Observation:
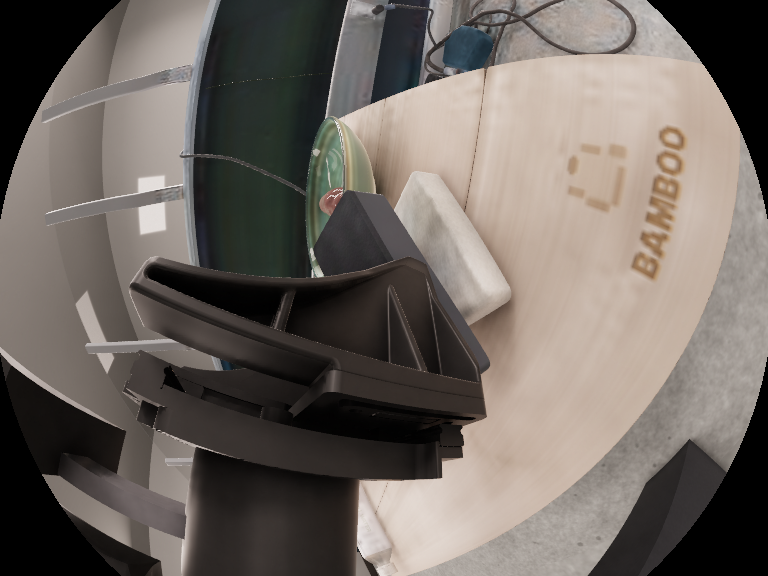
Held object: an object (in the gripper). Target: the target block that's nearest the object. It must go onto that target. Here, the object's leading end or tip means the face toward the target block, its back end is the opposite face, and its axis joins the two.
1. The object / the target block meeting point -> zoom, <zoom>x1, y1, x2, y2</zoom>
<zoom>220, 30, 600, 410</zoom>
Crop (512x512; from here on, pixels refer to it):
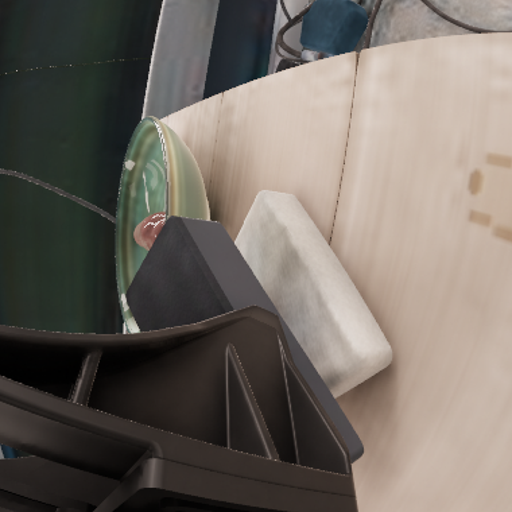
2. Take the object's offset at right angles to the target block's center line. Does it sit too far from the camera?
No.
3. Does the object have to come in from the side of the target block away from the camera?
No
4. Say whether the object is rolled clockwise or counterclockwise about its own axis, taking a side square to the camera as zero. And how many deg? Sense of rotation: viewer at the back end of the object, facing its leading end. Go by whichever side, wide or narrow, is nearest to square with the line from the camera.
Counterclockwise, 27°
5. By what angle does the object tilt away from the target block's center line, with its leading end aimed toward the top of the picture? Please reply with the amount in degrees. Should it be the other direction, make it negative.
2
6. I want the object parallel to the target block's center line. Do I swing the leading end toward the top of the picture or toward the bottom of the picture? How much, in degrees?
Down, 2°
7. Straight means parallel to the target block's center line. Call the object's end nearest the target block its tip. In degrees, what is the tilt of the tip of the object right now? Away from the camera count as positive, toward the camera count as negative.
+16°
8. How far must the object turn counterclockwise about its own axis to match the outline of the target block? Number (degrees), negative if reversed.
0
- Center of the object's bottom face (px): (246, 355)
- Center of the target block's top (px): (271, 304)
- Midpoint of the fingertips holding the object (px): (230, 349)
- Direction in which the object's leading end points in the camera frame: [0.75, -0.11, 0.65]
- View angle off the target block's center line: 57°
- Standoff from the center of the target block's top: 18.8 mm
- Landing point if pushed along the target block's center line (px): (281, 352)
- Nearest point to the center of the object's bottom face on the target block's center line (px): (236, 305)
